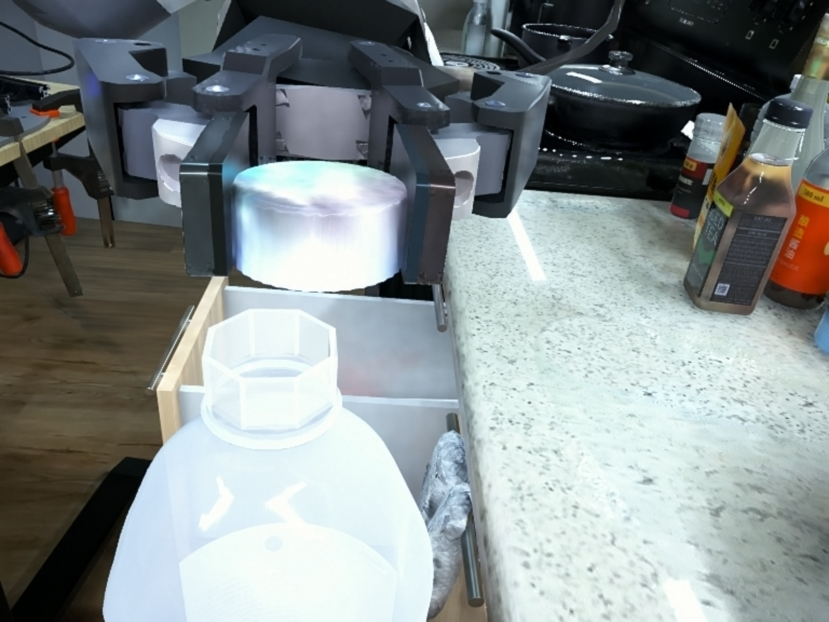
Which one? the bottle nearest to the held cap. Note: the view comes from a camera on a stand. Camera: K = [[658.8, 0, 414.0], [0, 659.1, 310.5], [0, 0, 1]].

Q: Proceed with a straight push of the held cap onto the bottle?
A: Not yet. Swing the held cap's upper end 4° toward the viewer, pivoting on its lower end. Move the held cap 9 mm to the left and 3 mm toward the viewer. Then guide it straight on.
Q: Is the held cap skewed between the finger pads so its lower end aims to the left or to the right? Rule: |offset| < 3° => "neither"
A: neither
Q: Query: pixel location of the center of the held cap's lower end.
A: (319, 256)
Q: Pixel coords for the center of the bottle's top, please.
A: (271, 342)
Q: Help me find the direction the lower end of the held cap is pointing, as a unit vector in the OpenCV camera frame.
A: [-0.08, 0.89, 0.45]
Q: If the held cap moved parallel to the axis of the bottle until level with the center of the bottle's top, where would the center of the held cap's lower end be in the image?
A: (317, 334)
